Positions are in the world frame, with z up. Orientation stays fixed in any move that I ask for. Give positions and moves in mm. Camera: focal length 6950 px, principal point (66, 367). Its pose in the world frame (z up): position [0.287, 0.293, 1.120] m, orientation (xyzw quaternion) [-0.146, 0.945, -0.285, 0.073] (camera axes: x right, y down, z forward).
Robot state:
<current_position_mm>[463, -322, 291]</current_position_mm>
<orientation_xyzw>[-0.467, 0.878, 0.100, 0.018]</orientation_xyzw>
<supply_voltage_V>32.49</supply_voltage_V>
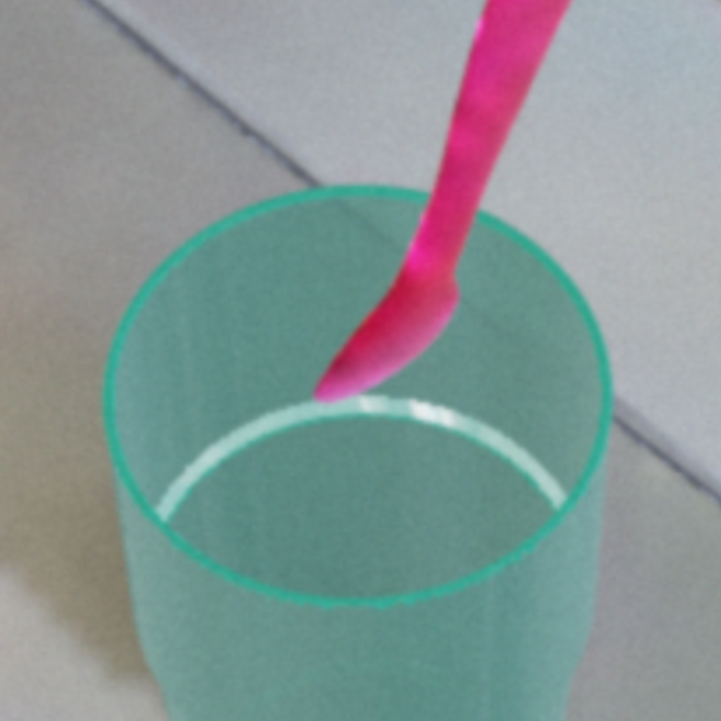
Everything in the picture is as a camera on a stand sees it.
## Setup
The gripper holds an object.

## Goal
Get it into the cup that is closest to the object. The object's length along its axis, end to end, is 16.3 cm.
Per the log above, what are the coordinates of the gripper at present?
[463, -322, 291]

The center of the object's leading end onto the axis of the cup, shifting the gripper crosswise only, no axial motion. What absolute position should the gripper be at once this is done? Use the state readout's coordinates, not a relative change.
[463, -322, 291]

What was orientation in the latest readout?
[-0.467, 0.878, 0.100, 0.018]

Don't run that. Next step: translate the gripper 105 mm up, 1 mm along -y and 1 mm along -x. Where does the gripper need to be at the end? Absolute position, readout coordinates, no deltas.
[462, -323, 396]
